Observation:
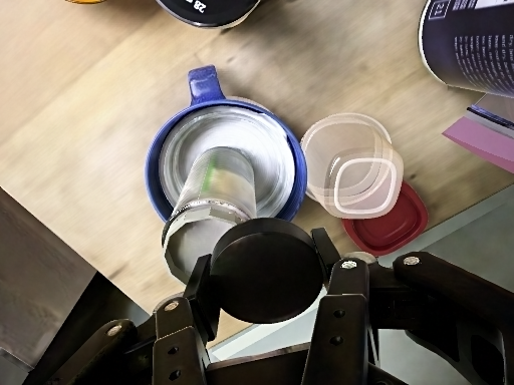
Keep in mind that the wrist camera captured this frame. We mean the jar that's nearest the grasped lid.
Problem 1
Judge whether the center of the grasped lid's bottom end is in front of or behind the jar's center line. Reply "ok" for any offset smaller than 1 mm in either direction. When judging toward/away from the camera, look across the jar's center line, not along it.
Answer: behind

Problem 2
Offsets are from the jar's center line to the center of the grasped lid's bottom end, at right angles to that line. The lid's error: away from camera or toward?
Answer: Away from the camera.

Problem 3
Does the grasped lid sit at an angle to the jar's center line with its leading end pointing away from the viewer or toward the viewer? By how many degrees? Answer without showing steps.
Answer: away, 1°

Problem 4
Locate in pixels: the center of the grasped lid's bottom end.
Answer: (265, 264)

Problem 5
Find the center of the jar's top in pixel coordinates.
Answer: (209, 256)

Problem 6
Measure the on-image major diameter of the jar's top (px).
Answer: 94 px

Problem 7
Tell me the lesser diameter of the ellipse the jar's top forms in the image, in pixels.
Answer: 76 px

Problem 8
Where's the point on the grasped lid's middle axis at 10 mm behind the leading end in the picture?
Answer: (266, 278)

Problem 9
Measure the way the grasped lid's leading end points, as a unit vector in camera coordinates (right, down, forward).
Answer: [-0.04, -0.41, 0.91]

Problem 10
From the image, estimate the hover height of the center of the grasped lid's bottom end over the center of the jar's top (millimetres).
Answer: 2.9 mm

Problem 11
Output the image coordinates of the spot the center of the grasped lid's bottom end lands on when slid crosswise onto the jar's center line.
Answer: (208, 260)

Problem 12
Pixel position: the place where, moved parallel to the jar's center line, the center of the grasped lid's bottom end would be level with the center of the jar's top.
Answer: (264, 260)

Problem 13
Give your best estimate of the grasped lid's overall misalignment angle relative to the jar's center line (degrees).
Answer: 1°
